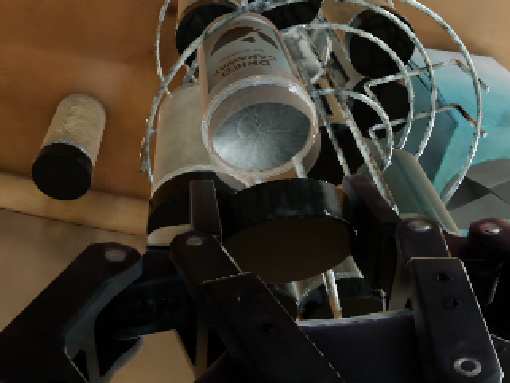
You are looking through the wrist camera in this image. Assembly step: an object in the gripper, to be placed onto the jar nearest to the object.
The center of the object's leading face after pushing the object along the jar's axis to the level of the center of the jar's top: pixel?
(268, 165)
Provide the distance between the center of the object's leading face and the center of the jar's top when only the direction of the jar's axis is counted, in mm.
29.1
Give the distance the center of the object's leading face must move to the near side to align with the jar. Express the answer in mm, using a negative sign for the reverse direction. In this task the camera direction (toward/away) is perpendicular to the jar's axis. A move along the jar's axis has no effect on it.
7.2
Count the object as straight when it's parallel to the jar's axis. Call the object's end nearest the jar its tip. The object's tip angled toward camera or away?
toward
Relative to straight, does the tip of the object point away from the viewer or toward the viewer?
toward
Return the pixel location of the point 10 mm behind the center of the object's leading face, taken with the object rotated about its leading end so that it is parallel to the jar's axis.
(285, 241)
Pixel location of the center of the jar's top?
(265, 149)
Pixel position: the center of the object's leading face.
(281, 219)
